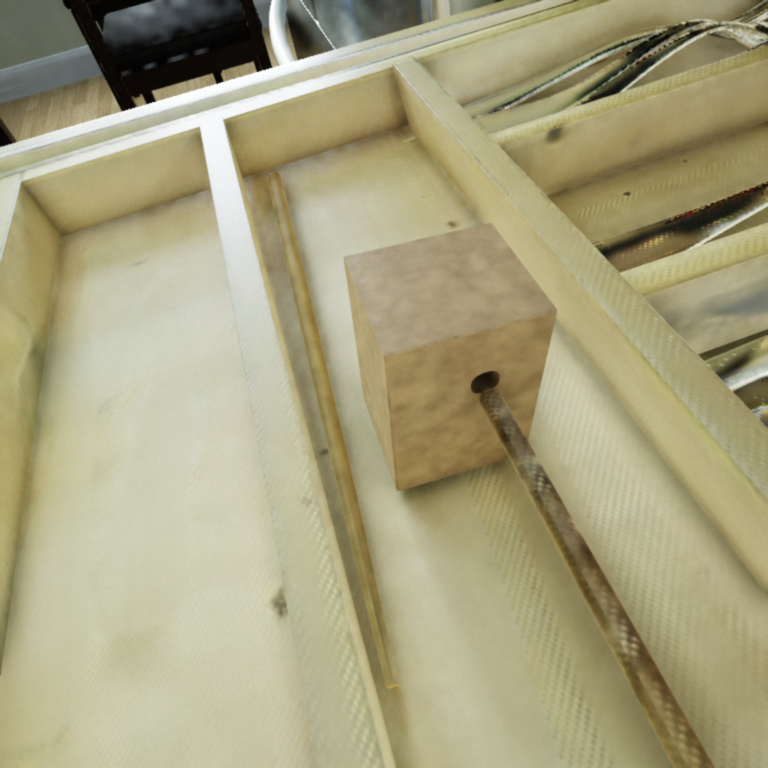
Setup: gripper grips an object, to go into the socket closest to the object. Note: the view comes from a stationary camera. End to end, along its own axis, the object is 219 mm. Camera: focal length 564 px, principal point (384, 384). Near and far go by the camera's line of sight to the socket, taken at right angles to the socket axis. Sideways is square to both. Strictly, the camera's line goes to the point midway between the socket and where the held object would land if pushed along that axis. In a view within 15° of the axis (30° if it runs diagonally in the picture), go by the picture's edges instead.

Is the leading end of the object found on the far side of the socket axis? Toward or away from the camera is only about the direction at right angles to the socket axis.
Yes

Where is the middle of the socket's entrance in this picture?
(485, 382)

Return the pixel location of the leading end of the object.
(488, 394)

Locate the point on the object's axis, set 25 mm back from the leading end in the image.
(535, 480)

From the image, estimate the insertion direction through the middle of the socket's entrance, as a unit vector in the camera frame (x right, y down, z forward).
[-0.28, -0.72, 0.64]

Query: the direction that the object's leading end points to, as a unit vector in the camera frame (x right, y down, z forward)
[-0.28, -0.71, 0.65]

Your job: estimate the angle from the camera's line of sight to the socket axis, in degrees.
55 degrees

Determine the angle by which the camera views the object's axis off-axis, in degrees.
55 degrees

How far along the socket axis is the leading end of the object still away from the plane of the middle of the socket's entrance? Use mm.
1.5 mm

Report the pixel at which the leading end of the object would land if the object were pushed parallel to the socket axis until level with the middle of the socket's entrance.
(485, 389)
